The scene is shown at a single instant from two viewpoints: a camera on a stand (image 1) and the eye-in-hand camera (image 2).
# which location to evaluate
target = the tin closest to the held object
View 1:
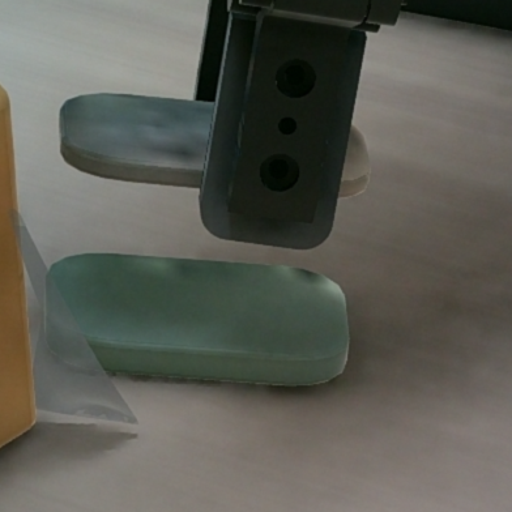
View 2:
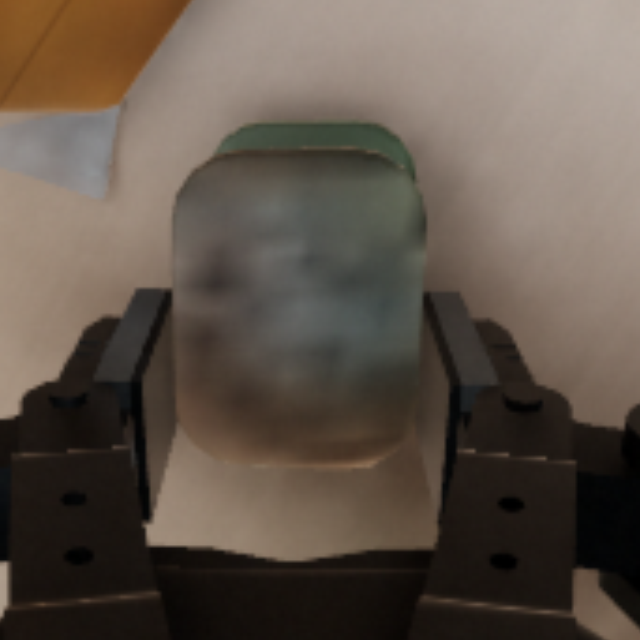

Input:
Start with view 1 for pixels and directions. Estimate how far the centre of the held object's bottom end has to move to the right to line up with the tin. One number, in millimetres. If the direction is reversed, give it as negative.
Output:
0

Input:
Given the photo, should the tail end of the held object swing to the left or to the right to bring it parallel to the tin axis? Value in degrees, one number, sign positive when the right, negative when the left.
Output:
-1

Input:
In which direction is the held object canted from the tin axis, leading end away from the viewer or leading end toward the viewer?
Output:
toward

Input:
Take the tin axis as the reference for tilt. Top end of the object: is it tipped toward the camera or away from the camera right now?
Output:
away
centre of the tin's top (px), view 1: (197, 301)
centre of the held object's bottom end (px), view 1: (213, 155)
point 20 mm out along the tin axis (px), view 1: (208, 196)
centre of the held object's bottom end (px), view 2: (296, 311)
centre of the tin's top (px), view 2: (308, 263)
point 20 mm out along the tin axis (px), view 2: (301, 296)
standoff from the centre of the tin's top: 28 mm
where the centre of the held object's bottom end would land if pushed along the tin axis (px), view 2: (307, 264)
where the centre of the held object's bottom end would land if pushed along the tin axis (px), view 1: (198, 302)
